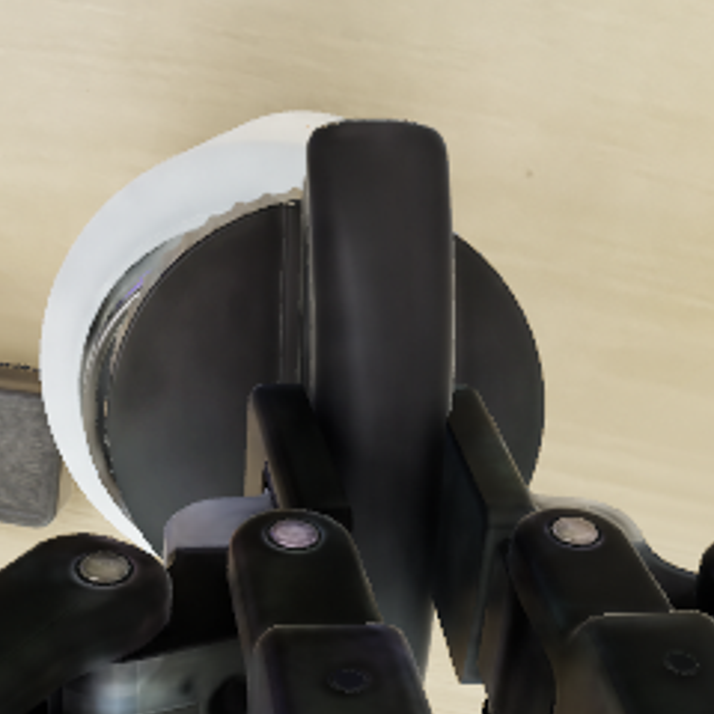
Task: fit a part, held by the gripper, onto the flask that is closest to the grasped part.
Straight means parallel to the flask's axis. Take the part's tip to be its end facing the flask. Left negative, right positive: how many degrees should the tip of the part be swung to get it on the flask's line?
9°
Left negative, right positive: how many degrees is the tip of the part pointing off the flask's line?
-9°
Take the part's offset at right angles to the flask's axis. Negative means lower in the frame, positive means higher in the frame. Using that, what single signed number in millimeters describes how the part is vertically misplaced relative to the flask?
+6 mm
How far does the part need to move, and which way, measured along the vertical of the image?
6 mm toward the bottom
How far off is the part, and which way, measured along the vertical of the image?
6 mm toward the top
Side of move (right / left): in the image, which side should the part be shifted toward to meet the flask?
Left
